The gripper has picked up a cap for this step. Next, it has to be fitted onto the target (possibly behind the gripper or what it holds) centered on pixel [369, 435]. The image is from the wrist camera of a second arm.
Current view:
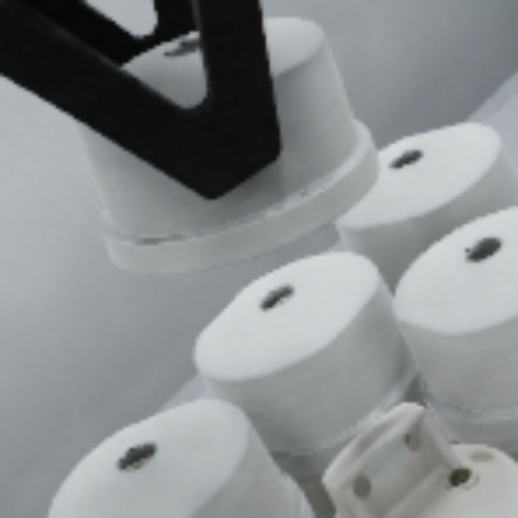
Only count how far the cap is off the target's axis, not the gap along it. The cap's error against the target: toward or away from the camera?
Away
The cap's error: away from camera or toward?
Away from the camera.
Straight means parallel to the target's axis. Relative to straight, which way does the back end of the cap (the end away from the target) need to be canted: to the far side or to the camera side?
Camera side
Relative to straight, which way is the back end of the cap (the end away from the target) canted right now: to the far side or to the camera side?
Far side
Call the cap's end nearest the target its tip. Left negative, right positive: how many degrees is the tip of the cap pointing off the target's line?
-8°
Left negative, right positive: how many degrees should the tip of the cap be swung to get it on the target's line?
8°
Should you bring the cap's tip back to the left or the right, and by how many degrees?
The right, 8°
